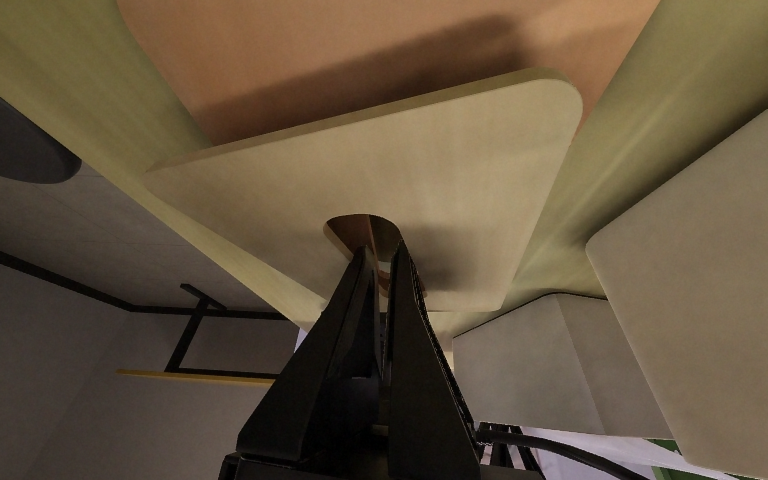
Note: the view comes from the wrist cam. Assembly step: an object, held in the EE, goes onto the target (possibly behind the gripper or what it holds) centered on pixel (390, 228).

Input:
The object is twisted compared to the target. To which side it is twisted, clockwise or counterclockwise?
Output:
Counterclockwise
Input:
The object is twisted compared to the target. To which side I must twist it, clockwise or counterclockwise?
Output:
Clockwise
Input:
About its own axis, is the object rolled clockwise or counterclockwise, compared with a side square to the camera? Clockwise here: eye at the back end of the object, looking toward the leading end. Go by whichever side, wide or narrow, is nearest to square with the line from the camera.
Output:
Counterclockwise
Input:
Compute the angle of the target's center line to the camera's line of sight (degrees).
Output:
53°
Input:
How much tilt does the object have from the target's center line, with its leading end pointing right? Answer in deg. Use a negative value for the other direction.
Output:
0
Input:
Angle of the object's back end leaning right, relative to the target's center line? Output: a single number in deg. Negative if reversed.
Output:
0
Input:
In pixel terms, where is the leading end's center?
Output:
[388, 263]
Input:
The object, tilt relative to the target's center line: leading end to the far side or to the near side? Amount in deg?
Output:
Near side, 5°
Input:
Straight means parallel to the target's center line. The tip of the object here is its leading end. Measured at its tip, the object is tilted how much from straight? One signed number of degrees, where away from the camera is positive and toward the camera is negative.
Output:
-5°
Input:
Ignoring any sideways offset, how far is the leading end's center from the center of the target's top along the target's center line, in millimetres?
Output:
13 mm
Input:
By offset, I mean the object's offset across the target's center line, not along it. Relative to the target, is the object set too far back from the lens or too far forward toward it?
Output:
Too far back from the lens, 12 mm.
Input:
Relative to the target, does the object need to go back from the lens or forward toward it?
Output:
Forward toward the lens, 12 mm.
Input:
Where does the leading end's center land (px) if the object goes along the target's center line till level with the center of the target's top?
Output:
[389, 242]
